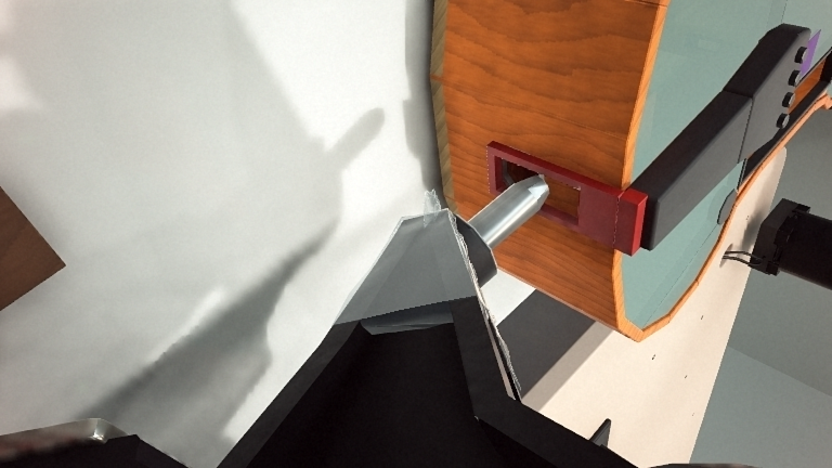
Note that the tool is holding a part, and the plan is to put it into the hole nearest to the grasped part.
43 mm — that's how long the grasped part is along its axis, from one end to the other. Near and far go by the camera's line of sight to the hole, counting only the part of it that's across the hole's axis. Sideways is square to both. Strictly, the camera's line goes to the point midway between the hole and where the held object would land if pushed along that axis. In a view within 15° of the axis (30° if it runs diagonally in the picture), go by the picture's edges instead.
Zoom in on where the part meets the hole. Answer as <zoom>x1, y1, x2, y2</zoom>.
<zoom>450, 40, 730, 320</zoom>
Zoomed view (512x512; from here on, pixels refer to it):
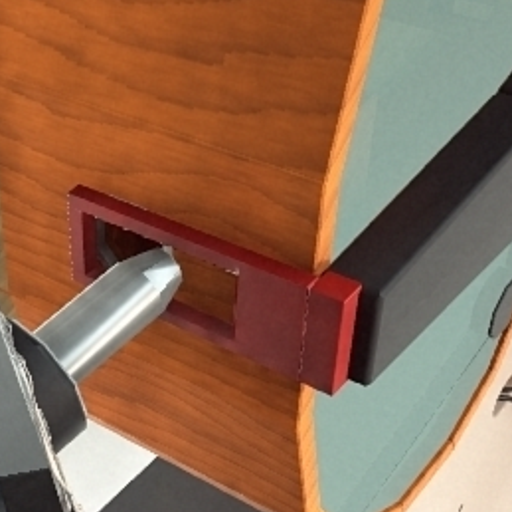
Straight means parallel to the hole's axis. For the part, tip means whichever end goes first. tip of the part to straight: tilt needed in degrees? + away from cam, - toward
+18°
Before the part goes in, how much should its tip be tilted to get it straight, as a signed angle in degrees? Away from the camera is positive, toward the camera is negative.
+18°
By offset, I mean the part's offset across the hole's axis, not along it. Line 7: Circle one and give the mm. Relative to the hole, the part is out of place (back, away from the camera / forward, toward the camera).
Forward, toward the camera, 13.4 mm
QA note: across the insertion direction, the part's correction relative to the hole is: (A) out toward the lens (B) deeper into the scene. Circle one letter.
B
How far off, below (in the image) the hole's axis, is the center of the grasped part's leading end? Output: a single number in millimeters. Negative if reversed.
-0.1
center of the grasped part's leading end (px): (168, 263)
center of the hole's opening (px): (157, 274)
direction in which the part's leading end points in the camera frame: [0.76, -0.62, 0.19]
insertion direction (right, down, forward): [0.69, -0.54, 0.48]
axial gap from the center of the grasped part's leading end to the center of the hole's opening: 8.5 mm
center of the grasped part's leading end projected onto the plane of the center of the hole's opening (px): (207, 230)
